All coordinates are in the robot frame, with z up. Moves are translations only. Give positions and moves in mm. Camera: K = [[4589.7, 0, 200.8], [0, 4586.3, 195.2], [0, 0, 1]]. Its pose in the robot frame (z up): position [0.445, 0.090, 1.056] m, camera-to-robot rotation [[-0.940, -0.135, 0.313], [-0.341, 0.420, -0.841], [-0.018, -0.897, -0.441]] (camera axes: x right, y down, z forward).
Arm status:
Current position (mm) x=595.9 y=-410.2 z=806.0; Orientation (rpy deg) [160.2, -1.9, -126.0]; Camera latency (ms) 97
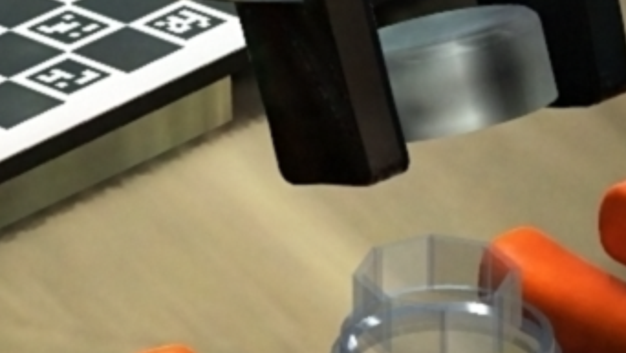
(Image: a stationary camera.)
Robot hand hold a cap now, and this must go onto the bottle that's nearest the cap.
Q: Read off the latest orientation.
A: [160.2, -1.9, -126.0]
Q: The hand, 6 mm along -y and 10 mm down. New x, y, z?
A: x=595.9 y=-416.2 z=796.0
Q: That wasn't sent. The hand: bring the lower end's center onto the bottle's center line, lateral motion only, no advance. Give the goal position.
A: x=598.4 y=-411.0 z=806.0
